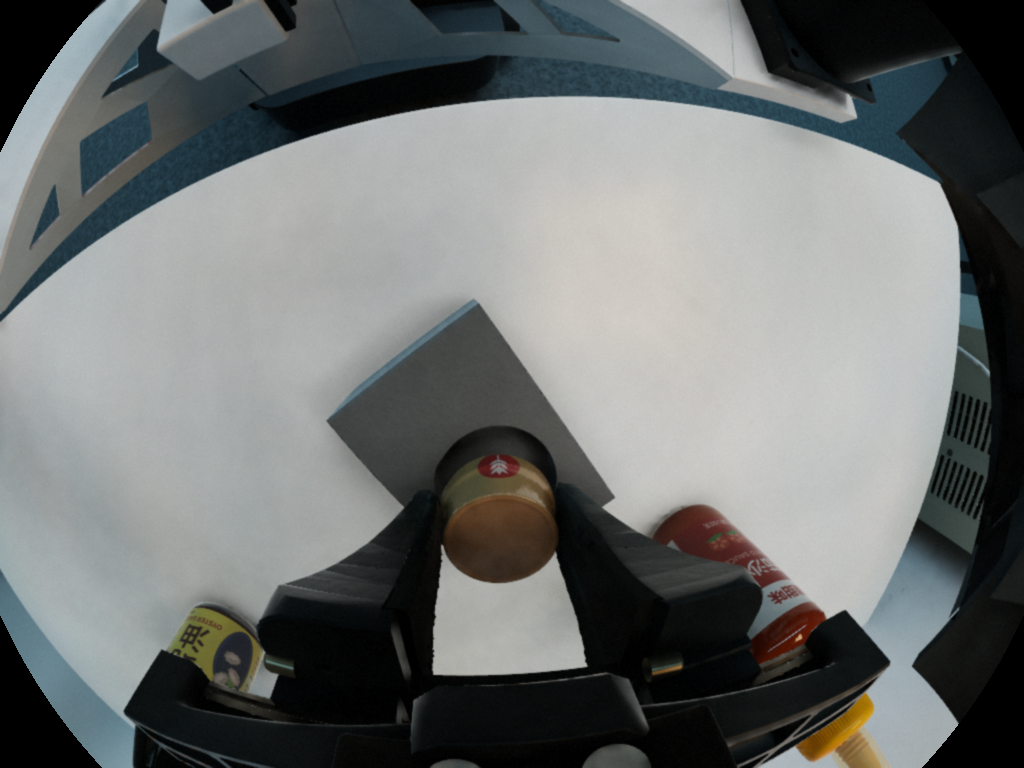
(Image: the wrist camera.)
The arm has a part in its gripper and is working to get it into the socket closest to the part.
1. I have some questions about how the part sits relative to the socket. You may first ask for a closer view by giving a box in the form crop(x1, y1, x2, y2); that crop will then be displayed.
crop(370, 380, 590, 600)
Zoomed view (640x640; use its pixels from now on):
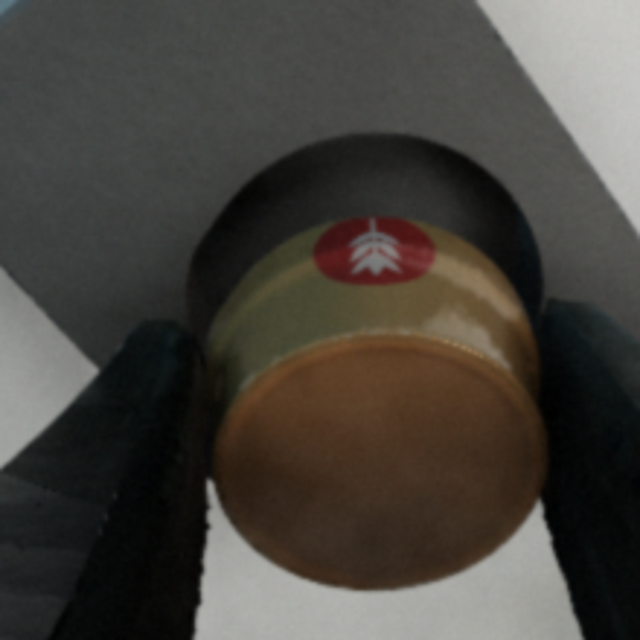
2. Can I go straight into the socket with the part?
Not yet. Swing the part's tail end 3.0 deg to the right, pivoting on its leading end. Move the part 0.5 cm toward the viewer. Then guide it straight in.
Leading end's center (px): (370, 357)
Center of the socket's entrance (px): (367, 302)
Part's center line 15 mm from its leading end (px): (378, 435)
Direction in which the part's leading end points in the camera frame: [-0.08, -0.25, 0.96]
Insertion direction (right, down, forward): [-0.14, -0.25, 0.96]
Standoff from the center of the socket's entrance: 0.3 cm
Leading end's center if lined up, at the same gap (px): (370, 317)
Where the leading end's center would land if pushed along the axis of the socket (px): (367, 342)
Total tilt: 3.1 deg
